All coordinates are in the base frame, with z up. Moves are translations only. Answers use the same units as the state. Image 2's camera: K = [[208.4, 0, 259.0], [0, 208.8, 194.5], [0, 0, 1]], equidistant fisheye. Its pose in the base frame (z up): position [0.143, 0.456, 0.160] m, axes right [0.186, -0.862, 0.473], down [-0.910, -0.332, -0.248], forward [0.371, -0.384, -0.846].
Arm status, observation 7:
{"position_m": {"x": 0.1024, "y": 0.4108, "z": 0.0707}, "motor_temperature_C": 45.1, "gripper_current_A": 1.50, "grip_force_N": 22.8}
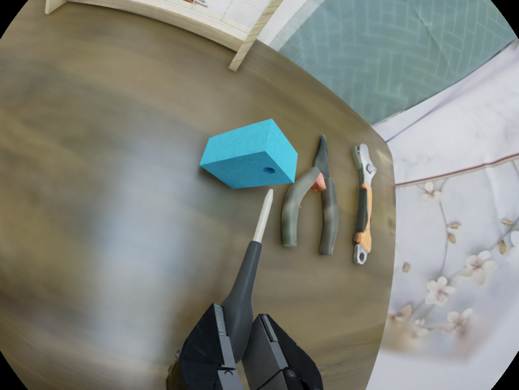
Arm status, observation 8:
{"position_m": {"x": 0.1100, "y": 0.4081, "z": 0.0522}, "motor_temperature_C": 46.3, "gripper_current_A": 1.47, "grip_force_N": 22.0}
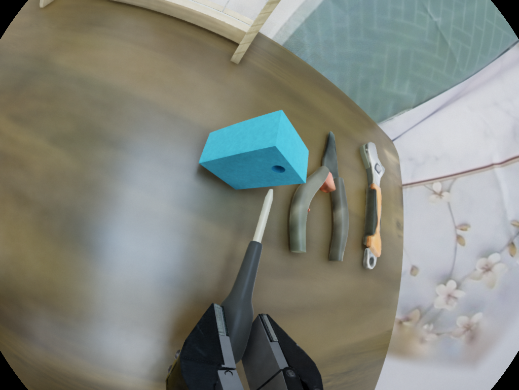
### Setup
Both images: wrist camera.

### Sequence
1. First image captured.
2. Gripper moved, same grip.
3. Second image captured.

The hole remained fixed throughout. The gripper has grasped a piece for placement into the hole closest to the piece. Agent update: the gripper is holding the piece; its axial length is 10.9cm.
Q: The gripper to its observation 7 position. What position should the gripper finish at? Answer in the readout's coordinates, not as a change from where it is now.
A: {"x": 0.1024, "y": 0.4108, "z": 0.0707}
